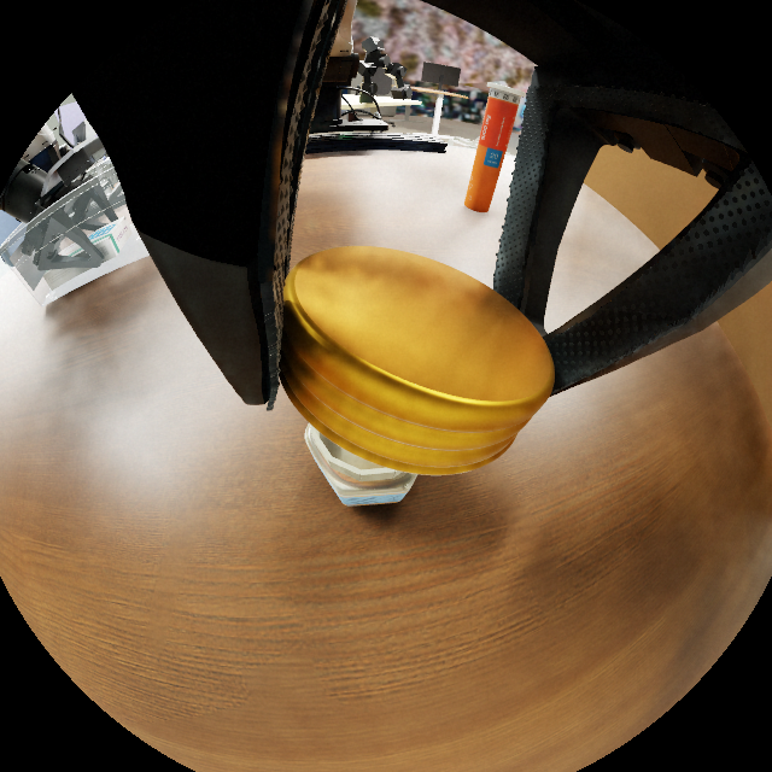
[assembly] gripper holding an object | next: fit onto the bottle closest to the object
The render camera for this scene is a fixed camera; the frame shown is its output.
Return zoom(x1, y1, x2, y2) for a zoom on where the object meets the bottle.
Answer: zoom(140, 190, 550, 600)
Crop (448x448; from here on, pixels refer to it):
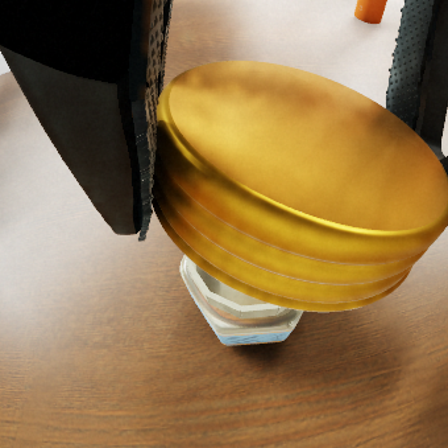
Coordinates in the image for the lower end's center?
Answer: [292, 186]
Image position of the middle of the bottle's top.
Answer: [252, 244]
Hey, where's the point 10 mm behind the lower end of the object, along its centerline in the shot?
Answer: [317, 128]
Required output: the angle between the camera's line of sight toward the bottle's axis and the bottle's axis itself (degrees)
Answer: 25
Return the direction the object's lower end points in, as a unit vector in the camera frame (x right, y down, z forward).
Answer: [-0.27, 0.69, 0.67]
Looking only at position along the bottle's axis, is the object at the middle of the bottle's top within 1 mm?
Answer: no
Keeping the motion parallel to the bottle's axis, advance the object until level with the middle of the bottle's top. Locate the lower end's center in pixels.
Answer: [272, 274]
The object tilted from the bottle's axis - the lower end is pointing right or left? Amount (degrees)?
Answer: 10° left
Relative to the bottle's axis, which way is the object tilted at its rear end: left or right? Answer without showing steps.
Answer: right
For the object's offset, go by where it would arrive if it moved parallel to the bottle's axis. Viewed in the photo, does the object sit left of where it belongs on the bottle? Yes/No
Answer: No
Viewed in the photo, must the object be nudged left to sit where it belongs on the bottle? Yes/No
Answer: Yes
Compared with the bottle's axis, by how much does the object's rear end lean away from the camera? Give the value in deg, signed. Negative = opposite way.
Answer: 16
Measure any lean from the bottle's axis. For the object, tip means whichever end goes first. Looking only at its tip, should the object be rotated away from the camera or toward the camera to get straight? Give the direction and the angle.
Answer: Away from the camera, 16°
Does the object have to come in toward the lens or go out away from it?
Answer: out
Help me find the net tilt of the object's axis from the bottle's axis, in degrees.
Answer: 19
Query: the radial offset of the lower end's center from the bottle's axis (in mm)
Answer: 10
